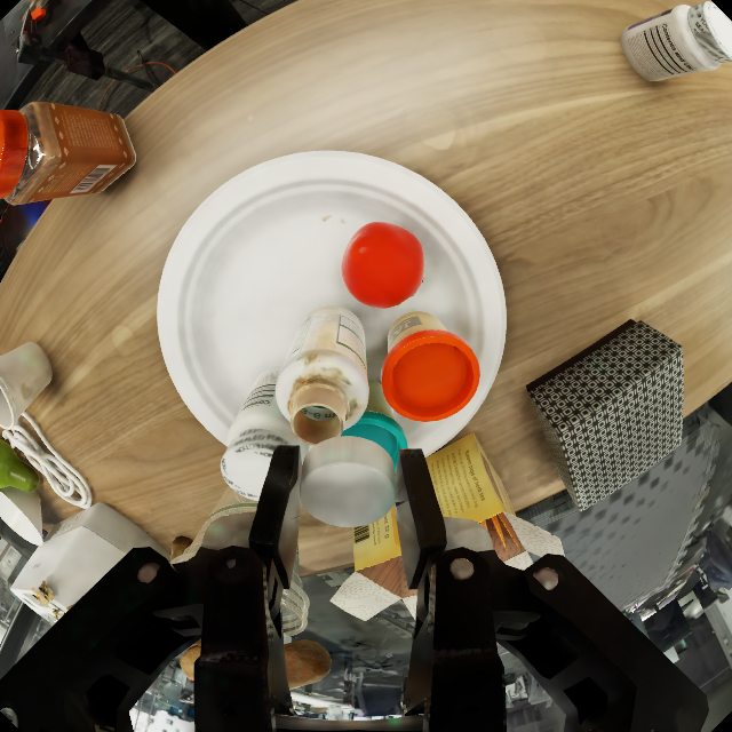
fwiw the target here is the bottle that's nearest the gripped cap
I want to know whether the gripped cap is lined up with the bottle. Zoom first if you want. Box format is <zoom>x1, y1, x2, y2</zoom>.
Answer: <zoom>260, 350, 460, 550</zoom>
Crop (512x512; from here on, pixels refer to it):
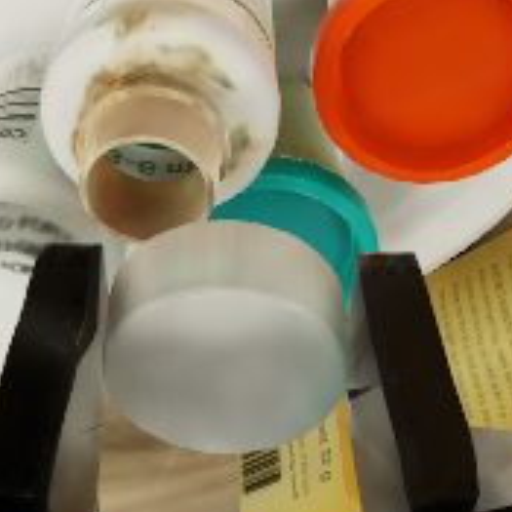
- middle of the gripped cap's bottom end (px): [226, 310]
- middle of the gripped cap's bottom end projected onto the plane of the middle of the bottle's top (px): [233, 143]
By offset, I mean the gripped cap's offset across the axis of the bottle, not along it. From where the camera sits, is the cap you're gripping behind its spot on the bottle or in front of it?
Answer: In front
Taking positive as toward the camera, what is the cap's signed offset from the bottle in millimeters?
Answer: +11.2 mm
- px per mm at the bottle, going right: 6.5
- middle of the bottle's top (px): [146, 193]
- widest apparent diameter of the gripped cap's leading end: 235 px
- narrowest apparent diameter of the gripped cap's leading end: 169 px
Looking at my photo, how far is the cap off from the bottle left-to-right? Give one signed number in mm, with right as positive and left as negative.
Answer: +12.3 mm
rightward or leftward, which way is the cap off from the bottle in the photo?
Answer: rightward
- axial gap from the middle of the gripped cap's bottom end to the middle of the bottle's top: 35.0 mm
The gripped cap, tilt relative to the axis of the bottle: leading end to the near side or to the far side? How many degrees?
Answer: far side, 1°
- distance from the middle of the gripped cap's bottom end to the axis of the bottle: 16.6 mm
